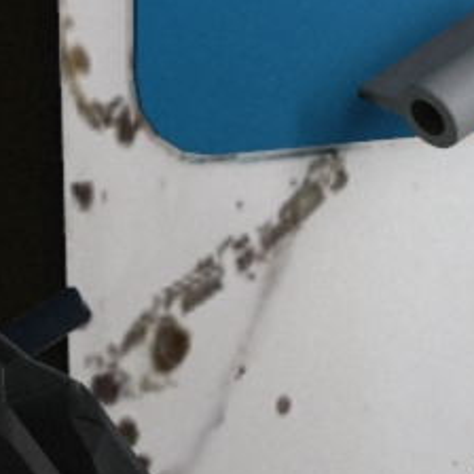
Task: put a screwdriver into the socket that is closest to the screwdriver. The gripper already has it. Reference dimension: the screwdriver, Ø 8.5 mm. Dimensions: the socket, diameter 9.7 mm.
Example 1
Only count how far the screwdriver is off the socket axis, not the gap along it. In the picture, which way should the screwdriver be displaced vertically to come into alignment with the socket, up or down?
Down
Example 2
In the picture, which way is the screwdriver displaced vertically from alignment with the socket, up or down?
Up
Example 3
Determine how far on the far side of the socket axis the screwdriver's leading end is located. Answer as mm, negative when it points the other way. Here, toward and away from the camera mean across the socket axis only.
4
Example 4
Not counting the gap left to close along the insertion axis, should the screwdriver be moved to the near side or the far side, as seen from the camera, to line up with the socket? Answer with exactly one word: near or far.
near
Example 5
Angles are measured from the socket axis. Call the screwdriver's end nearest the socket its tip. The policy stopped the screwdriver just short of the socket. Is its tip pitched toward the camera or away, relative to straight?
Its tip is pitched toward the camera.
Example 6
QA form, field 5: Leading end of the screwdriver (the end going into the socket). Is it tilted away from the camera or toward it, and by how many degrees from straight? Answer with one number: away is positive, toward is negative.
-12°
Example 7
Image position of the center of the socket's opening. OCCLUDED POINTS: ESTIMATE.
(427, 117)
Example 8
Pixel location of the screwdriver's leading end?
(83, 300)
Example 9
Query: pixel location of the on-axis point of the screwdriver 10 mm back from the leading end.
(44, 325)
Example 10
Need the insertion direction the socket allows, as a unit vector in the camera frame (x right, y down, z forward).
[0.83, -0.52, 0.20]
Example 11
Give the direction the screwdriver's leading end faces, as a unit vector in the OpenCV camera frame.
[0.84, -0.54, -0.01]
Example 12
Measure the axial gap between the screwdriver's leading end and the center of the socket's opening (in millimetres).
89 mm
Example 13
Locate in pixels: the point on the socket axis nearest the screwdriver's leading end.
(111, 336)
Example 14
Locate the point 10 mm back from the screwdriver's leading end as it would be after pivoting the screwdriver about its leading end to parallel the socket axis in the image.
(45, 326)
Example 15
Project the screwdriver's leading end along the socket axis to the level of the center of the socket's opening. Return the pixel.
(393, 90)
